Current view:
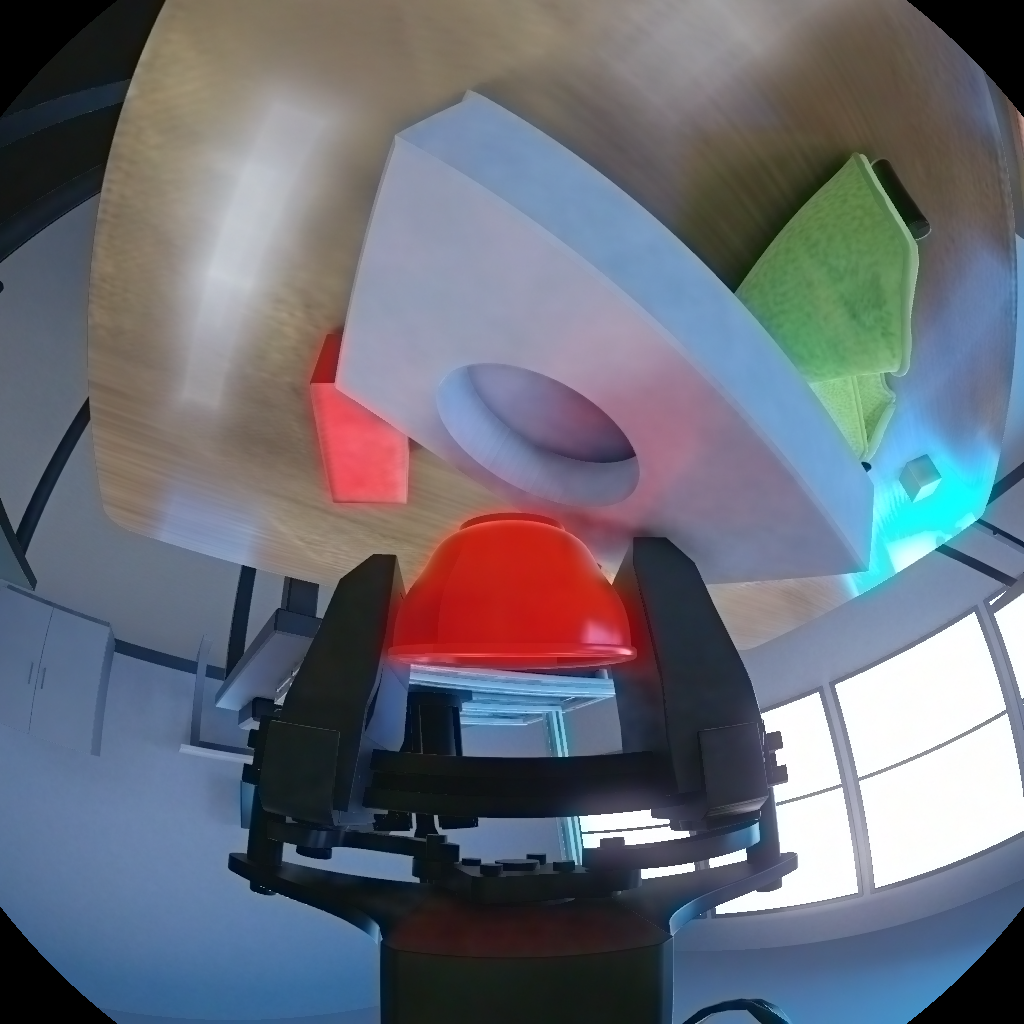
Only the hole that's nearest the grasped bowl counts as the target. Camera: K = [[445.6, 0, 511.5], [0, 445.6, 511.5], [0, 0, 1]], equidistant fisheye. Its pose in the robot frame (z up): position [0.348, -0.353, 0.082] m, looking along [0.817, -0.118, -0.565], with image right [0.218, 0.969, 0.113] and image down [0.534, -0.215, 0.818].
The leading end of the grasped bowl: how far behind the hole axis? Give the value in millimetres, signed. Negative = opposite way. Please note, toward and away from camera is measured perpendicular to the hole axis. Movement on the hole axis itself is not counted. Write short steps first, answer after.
Leading end at (511, 532), hole at (532, 445)
Gap along the axis ≈ 9.7 mm
Pushed straight in, it lands at (531, 494)
Its miss has a component of 43.8 px away from the viewer
Scale that way ≈ 2.28 px/mm
Offset = 43.8 / 2.28 = 19.2 mm
Final answer: +19.2

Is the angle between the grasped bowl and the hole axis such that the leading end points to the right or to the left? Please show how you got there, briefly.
Leading end at (511, 532)
20 mm back along its center line: (512, 629)
If it were straight, that would be at (467, 619)
The difference has a component of 43.7 px to the right
At about 5.13 px/mm, that's 43.7 / 5.13 = 8.5 mm
Its tail end leans asin(8.5 / 20) = 25° that way, so its leading end points to the left
Final answer: left

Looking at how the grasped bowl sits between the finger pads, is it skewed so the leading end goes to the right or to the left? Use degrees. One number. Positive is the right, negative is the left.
-1

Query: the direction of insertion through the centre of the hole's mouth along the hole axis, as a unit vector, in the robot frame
[-0.06, 0.55, -0.83]

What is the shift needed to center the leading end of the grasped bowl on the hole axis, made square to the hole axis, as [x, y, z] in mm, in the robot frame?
[-19.0, 3.4, 3.7]
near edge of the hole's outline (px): (561, 382)
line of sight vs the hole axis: 61 degrees
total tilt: 26 degrees
